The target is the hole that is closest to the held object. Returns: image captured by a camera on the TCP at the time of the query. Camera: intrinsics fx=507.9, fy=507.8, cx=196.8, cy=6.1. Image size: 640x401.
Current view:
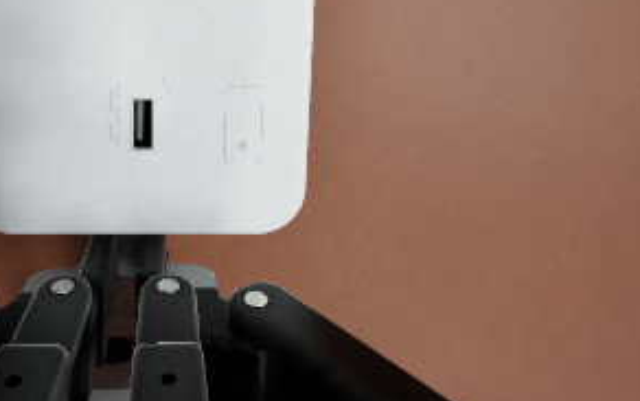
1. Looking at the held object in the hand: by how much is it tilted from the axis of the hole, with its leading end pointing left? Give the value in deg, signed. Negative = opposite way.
-1.0

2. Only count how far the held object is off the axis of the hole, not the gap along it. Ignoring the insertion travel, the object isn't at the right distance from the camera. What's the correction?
Bring it closer to the camera.

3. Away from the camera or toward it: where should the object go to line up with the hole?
Toward it

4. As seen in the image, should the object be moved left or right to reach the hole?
Left
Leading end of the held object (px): [131, 268]
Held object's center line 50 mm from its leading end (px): [132, 99]
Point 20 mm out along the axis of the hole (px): [115, 283]
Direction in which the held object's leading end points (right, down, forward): [-0.02, 0.99, 0.11]
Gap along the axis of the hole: 21.3 mm
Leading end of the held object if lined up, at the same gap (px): [115, 278]
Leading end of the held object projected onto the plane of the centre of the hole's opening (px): [129, 336]
